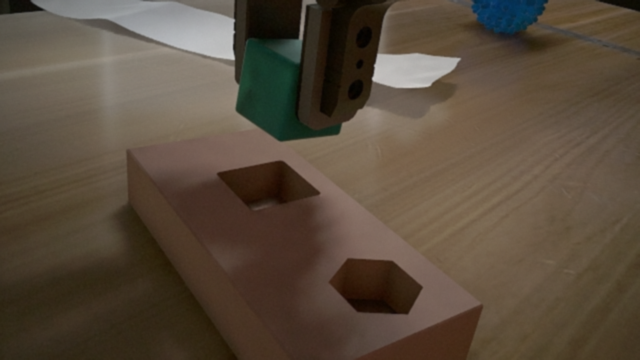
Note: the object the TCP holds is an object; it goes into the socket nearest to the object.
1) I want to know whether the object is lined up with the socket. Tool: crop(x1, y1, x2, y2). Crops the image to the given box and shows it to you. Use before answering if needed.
crop(150, 10, 400, 260)
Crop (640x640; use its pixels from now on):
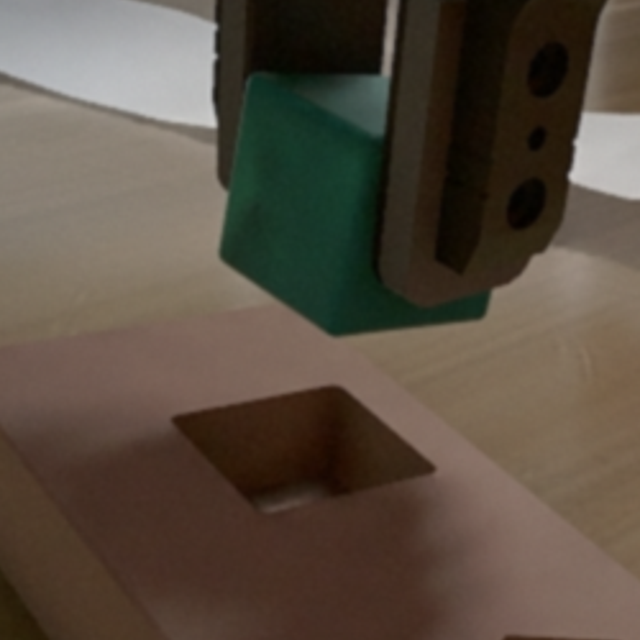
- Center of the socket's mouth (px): (302, 443)
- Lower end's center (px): (351, 292)
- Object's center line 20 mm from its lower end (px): (381, 147)
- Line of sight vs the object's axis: 70 degrees
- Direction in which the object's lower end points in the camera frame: [-0.21, 0.88, 0.42]
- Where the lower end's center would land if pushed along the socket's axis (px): (335, 440)
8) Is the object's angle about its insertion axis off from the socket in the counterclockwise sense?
Yes.
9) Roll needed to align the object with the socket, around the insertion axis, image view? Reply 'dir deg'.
cw 6
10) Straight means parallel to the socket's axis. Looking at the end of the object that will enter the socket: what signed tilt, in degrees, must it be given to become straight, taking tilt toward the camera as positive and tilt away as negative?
-4°
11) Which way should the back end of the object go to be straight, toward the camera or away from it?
Toward the camera, by 4°.
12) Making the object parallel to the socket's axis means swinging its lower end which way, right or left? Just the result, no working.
Right
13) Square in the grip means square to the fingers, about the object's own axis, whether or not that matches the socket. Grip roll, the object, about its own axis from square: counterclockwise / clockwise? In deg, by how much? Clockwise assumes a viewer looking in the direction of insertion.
Clockwise, 2 degrees
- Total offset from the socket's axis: 5 mm
